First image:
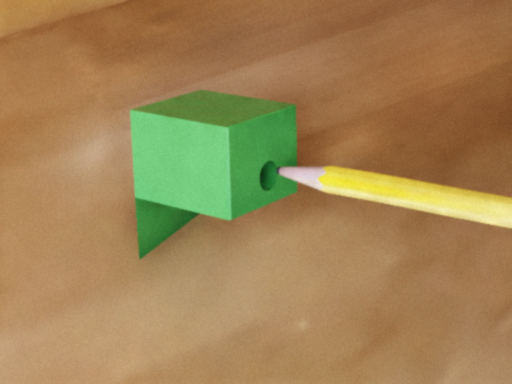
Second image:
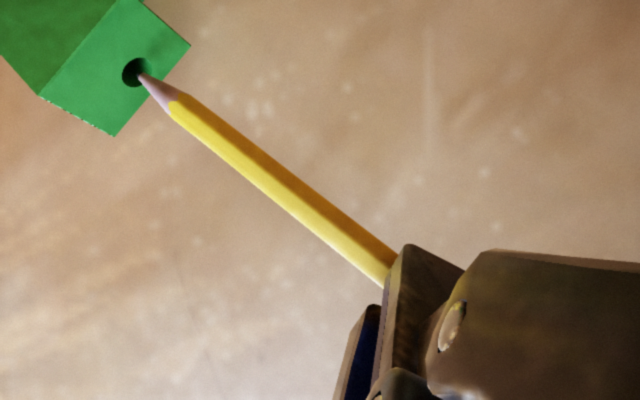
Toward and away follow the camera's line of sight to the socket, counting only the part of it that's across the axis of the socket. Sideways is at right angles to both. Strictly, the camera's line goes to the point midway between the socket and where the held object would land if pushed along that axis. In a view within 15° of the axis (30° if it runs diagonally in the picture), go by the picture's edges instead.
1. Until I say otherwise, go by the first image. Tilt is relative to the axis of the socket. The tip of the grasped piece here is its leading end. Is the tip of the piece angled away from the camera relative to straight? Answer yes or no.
no

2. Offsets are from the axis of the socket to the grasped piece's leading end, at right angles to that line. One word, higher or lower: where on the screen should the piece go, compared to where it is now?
lower

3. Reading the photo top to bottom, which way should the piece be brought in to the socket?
Toward the bottom
